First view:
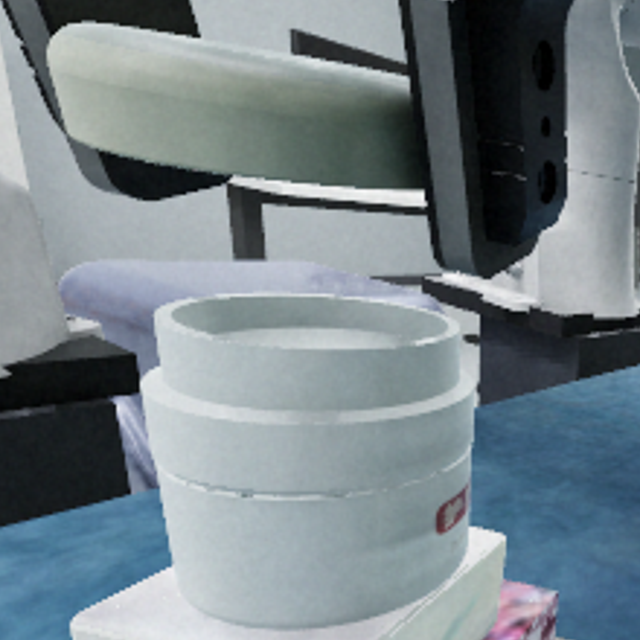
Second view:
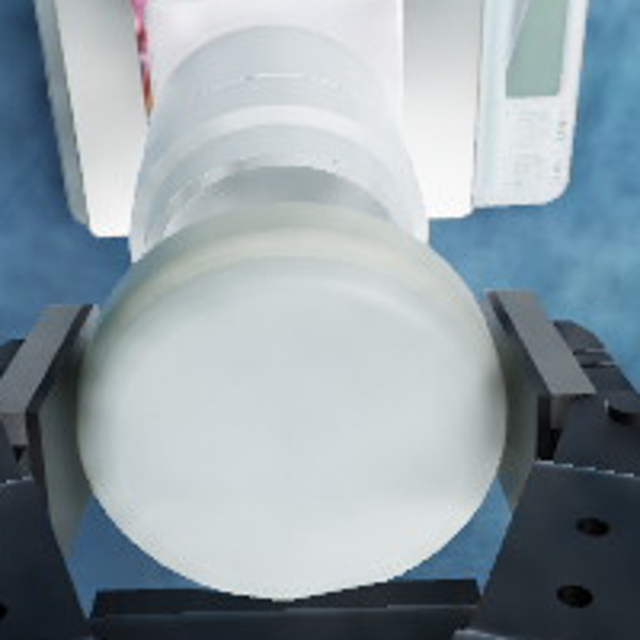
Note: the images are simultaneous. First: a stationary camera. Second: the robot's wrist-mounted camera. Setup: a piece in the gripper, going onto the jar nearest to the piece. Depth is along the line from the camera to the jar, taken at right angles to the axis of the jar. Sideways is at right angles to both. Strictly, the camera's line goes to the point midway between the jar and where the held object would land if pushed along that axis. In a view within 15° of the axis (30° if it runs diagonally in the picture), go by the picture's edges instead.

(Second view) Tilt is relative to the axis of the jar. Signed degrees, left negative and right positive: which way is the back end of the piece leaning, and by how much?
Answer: -2°
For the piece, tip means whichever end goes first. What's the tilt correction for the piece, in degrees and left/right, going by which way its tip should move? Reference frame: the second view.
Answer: 2° left
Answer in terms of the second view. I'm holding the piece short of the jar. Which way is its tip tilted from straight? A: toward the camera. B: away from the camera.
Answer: B
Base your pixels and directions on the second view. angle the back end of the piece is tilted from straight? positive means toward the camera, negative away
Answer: +6°
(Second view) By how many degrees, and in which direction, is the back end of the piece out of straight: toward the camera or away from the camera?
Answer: 6°, toward the camera
